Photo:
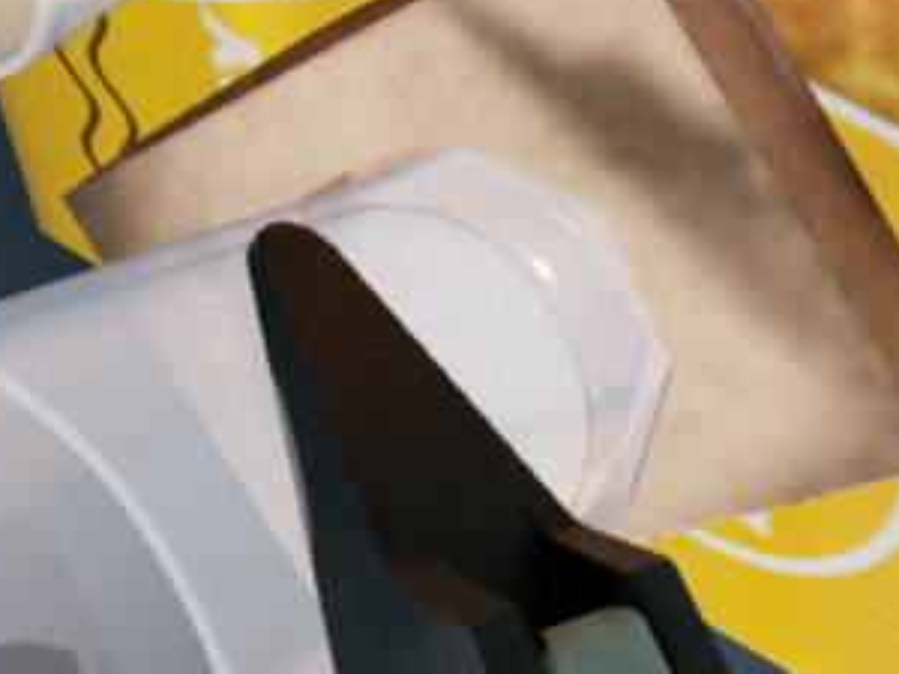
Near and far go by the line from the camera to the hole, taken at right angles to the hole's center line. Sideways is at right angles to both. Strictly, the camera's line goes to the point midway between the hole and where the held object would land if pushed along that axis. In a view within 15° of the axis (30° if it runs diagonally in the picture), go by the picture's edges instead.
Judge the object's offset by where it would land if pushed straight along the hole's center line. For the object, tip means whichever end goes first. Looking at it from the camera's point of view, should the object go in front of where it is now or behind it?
behind

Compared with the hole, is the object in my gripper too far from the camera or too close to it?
It's too close to the camera.

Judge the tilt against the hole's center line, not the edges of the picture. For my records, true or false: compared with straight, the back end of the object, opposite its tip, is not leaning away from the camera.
True

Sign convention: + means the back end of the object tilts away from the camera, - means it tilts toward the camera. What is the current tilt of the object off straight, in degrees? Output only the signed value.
-2

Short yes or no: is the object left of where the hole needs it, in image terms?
No

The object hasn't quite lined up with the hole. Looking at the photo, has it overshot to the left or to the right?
It has overshot to the right.

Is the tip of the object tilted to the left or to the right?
The tip is tilted to the right.

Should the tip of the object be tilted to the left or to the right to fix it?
The tip should be tilted to the left.
